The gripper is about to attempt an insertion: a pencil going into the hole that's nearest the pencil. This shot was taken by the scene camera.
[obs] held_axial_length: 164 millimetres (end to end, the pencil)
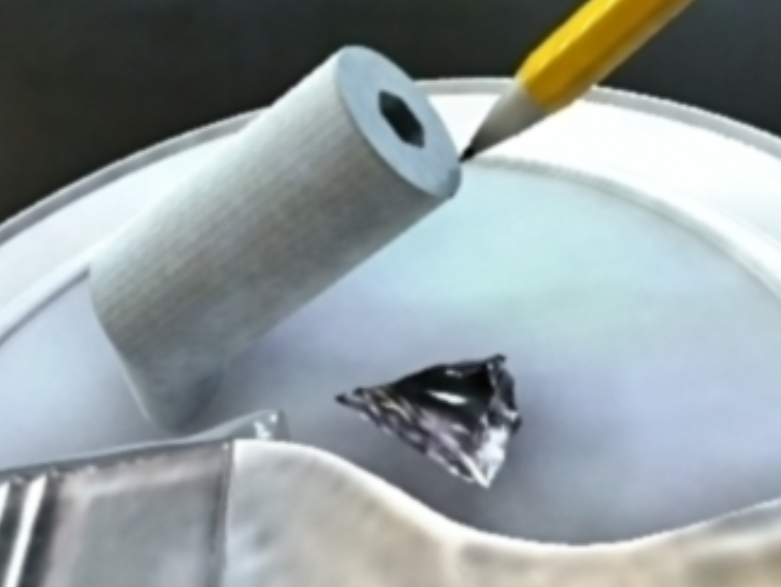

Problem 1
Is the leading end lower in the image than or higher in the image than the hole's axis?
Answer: Lower
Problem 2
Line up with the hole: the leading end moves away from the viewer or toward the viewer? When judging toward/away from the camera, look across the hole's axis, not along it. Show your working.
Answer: Leading end at [460, 160], hole at [401, 119]
Gap along the axis ≈ 0.7 mm
Pushed straight in, it lands at [455, 164]
Its miss has a component of 16.3 px away from the viewer
Scale that way ≈ 3.27 px/mm
Offset = 16.3 / 3.27 = 5.0 mm
Answer: Toward
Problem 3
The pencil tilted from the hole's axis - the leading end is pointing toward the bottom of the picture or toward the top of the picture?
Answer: Down
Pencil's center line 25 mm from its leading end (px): [610, 27]
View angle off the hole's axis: 67°
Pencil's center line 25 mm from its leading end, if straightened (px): [623, 39]
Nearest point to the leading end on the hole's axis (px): [406, 115]
